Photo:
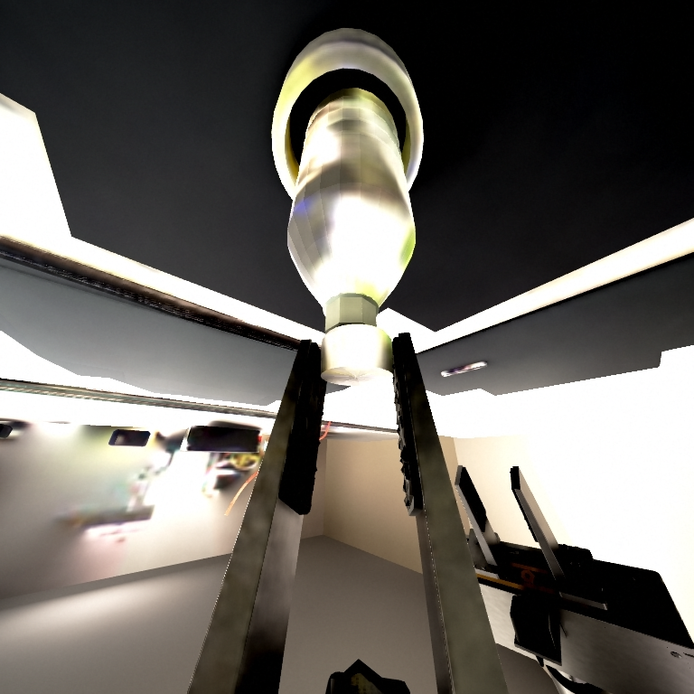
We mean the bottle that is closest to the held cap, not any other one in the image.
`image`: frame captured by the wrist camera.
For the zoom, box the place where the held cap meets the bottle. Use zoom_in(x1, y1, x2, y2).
zoom_in(300, 270, 420, 390)
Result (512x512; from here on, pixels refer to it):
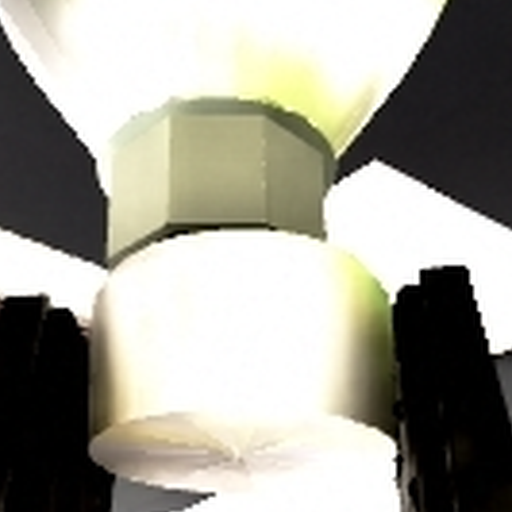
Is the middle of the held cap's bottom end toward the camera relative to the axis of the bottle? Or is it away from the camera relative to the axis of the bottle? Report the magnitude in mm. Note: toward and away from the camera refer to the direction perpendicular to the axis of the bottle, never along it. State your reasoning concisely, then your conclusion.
Leading end at (241, 293), bottle at (218, 280)
Gap along the axis ≈ 3.4 mm
Pushed straight on, it lands at (240, 263)
Its miss has a component of 16.9 px toward the camera
Scale that way ≈ 4.95 px/mm
Offset = 16.9 / 4.95 = 3.4 mm
Answer: toward, 3.4 mm
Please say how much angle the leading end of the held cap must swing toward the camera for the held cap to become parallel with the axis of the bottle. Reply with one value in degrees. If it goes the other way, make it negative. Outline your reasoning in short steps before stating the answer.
If it were straight, the held cap would be seen about 61° from end-on
It's seen about 65° from end-on
Its rear end leans 65 - 61 = 4° away from the camera, so its leading end points toward the camera
Answer: -4
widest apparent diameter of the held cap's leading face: 288 px
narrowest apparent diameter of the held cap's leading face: 123 px
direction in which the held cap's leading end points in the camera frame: [0.01, -0.92, 0.40]
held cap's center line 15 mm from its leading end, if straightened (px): (242, 438)
